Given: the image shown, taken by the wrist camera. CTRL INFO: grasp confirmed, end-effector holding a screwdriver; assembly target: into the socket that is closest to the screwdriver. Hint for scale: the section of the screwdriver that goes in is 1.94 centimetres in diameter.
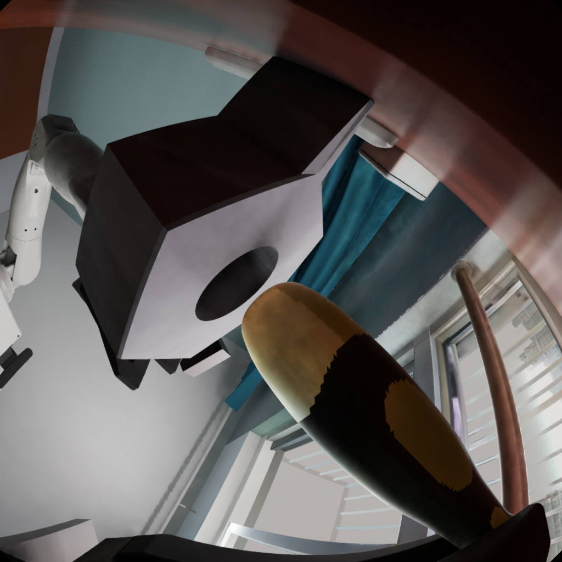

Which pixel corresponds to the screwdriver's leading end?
(263, 300)
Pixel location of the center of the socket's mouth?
(239, 286)
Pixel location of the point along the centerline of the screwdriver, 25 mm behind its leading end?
(350, 395)
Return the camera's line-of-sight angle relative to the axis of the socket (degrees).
68°
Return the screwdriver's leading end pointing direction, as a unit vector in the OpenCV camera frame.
[-0.64, -0.67, 0.38]
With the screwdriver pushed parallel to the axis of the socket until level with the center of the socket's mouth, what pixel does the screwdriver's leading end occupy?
(249, 285)
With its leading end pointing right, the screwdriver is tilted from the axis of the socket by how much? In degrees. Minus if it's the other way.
0
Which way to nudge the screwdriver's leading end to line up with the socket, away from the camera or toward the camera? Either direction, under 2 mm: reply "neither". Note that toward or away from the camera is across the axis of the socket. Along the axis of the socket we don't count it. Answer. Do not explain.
toward
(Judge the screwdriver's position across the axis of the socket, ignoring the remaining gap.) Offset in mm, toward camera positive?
-3.7 mm
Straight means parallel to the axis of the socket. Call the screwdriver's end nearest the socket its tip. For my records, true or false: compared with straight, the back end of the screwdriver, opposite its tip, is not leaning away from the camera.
True
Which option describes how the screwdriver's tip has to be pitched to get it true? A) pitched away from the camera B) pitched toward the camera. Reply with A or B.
B
